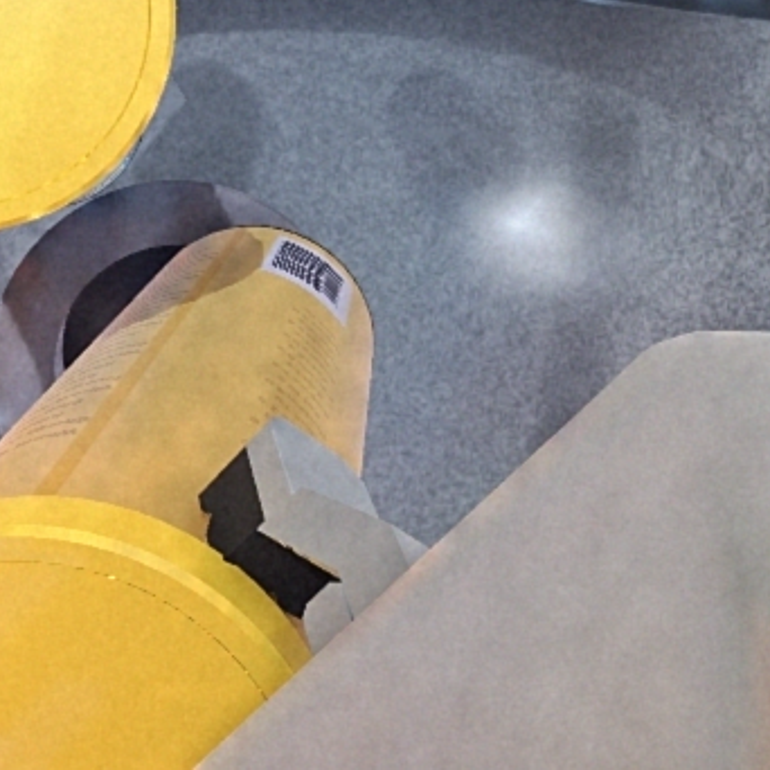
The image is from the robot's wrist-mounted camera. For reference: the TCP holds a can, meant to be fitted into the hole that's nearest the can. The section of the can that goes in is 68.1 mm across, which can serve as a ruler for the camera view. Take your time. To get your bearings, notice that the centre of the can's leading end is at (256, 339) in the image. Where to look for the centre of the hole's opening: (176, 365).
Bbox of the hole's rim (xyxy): [54, 244, 295, 484]
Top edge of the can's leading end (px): (254, 224)
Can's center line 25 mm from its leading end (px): (244, 365)
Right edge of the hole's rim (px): (296, 362)
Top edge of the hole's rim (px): (176, 244)
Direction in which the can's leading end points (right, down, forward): [0.12, -0.19, 0.98]
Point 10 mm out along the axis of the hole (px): (178, 370)
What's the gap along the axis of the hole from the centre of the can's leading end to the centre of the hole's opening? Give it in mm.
Hard to tell when looking along the axis: probably 0 to 22 mm. A side view would help.
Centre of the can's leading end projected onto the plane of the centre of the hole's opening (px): (252, 334)
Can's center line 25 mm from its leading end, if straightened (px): (267, 351)
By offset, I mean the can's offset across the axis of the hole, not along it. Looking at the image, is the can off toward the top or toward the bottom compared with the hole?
It's off toward the top of the image.
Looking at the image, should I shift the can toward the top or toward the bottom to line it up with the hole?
Shift it toward the bottom of the image.
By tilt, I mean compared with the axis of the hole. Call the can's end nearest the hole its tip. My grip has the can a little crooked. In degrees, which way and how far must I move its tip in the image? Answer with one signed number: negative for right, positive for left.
13.7°
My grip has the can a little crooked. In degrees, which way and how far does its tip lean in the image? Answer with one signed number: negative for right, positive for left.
-13.7°
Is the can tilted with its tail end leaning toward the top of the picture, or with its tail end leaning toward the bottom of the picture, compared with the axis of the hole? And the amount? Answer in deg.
9.0° down
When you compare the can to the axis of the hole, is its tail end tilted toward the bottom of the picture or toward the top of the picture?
Down
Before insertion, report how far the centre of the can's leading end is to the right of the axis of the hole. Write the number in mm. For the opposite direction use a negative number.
22.5
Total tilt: 16.5°
